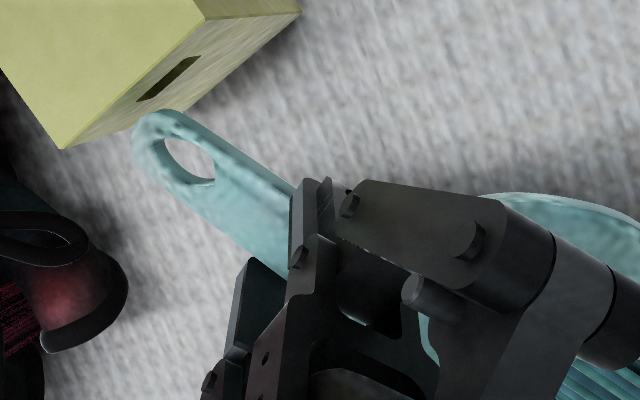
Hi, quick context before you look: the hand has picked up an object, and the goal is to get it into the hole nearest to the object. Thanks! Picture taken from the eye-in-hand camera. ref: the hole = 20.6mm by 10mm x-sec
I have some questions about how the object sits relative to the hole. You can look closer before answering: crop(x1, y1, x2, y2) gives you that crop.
crop(0, 0, 330, 330)
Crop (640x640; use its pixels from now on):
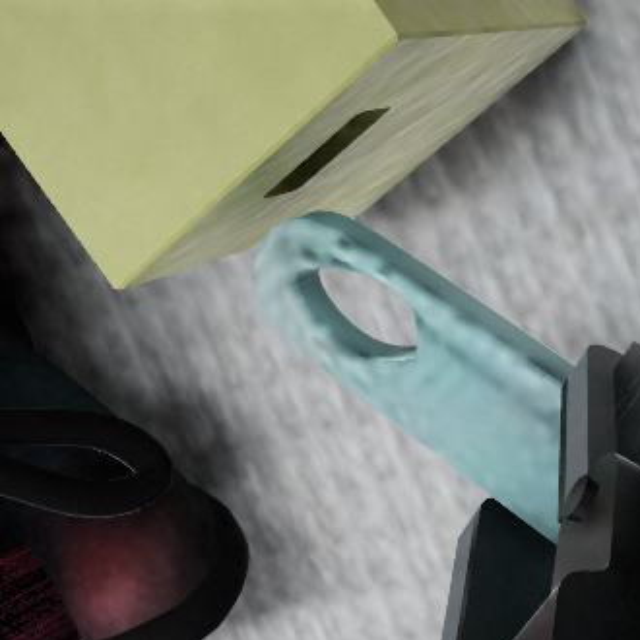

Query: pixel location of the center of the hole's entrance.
(326, 153)

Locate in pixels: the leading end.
(270, 240)

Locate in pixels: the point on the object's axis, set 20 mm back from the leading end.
(384, 322)

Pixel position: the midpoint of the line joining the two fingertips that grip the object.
(588, 494)

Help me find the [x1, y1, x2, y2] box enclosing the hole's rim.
[259, 106, 393, 200]

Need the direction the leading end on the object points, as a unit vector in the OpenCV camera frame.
[-0.81, -0.58, 0.02]

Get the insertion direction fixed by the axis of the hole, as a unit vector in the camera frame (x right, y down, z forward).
[-0.58, -0.82, -0.04]

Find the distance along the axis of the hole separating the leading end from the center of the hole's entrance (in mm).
4.8

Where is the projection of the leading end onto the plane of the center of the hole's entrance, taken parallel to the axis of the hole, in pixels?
(250, 213)

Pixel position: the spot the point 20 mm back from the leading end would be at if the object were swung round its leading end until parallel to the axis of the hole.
(353, 355)

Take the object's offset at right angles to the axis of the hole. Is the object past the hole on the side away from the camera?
Yes

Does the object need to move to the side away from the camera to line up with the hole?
No

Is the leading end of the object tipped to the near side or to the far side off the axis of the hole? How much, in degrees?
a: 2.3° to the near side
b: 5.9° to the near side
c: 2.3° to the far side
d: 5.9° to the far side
d

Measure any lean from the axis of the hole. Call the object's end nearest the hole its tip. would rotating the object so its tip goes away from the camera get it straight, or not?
no

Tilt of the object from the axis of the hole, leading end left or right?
left

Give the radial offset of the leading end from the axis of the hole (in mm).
14.4
